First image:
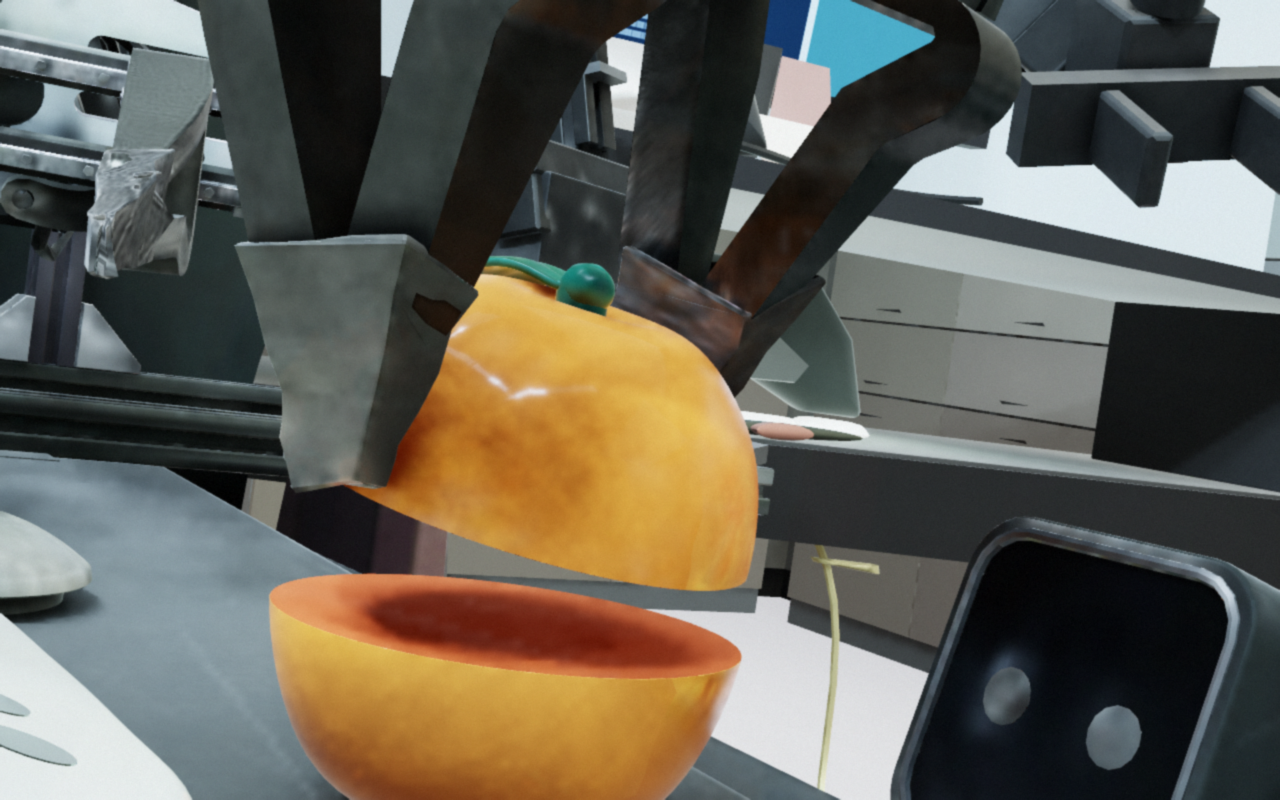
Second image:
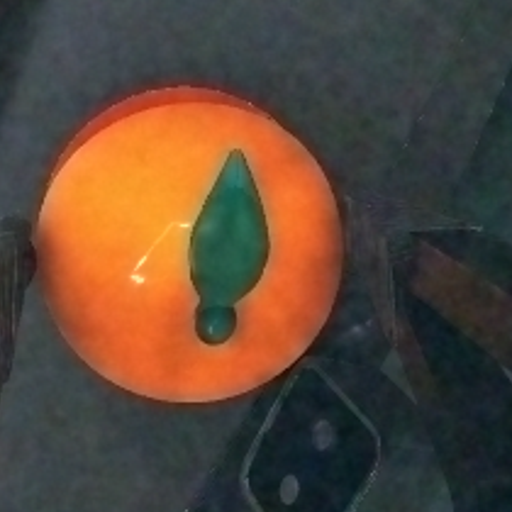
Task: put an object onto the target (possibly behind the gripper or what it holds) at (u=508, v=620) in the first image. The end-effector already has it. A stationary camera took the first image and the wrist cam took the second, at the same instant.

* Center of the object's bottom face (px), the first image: (521, 508)
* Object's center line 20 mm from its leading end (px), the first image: (568, 359)
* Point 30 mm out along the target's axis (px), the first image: (541, 387)
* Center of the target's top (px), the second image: (182, 227)
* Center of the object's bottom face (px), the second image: (188, 246)
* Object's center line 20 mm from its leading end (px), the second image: (202, 301)
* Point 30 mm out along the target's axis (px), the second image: (197, 275)
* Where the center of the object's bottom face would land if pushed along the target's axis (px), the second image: (182, 225)
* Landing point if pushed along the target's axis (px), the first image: (505, 619)
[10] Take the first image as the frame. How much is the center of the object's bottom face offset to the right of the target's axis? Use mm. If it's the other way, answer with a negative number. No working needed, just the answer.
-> -0.3
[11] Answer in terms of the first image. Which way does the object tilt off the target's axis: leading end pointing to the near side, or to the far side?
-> Far side
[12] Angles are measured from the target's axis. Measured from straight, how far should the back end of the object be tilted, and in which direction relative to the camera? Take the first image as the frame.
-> 5.4°, away from the camera
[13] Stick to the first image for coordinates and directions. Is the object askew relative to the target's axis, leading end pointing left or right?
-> Left
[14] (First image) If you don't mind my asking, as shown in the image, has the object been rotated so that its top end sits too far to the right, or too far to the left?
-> Its top end sits 9.4° too far to the right.
